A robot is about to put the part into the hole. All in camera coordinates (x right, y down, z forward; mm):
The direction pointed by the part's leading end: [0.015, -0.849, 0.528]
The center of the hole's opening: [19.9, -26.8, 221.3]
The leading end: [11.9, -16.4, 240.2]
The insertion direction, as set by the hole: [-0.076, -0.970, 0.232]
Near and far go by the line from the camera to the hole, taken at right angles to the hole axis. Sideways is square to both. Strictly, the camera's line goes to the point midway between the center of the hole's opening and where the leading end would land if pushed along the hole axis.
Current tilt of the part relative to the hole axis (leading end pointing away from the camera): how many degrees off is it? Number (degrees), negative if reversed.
19
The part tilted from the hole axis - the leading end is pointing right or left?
Right
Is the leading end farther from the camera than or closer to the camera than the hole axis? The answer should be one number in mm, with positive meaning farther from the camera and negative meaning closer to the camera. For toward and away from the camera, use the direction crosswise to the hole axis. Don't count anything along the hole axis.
19.9
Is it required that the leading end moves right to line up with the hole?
Yes
